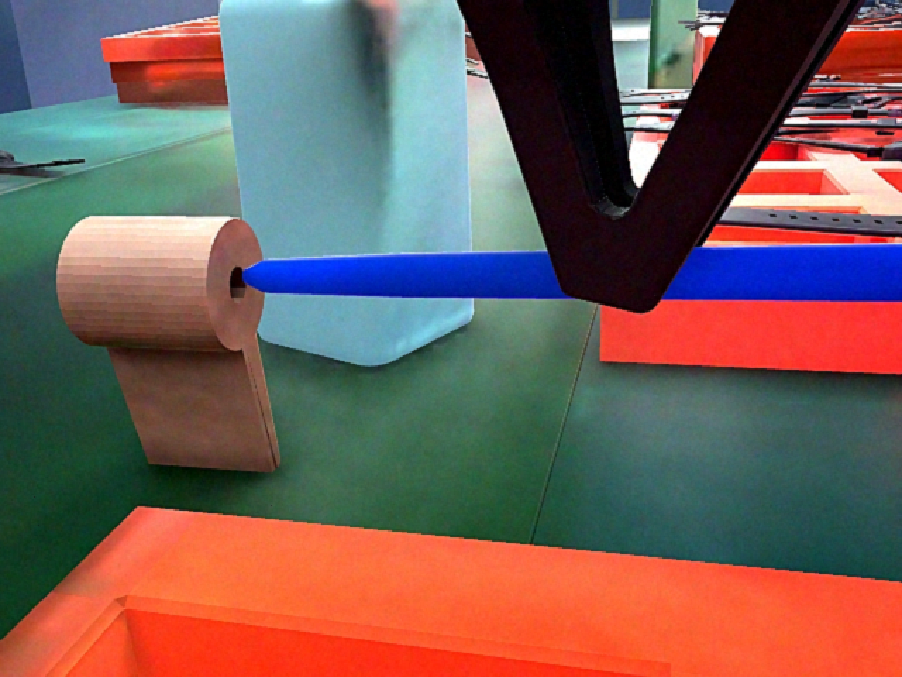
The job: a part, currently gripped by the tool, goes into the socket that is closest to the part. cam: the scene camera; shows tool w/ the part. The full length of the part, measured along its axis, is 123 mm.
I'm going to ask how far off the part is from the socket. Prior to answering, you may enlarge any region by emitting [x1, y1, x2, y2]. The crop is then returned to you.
[170, 180, 380, 390]
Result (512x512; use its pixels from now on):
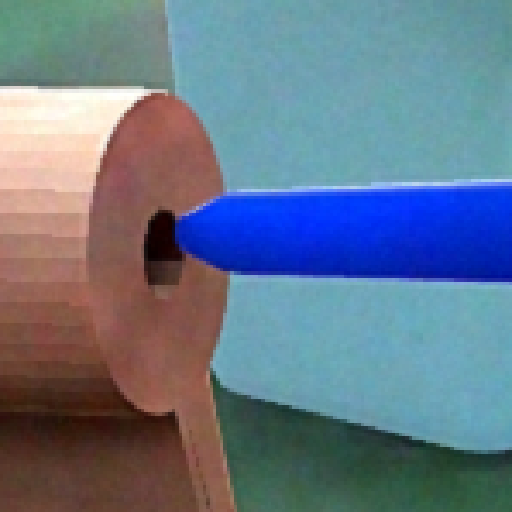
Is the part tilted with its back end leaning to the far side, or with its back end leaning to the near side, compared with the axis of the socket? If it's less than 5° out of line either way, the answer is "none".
near side
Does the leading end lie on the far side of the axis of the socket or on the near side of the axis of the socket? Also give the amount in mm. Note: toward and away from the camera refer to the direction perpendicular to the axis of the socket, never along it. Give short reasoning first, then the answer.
Leading end at (188, 233), socket at (164, 254)
Gap along the axis ≈ 3.1 mm
Pushed straight in, it lands at (152, 232)
Its miss has a component of 11.6 px to the near side
Scale that way ≈ 5.48 px/mm
Offset = 11.6 / 5.48 = 2.1 mm
So: near side, 2.1 mm
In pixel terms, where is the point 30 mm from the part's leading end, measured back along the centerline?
(492, 231)
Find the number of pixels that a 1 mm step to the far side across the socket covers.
5.4
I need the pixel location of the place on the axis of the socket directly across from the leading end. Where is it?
(199, 255)
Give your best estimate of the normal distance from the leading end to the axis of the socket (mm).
2.7 mm
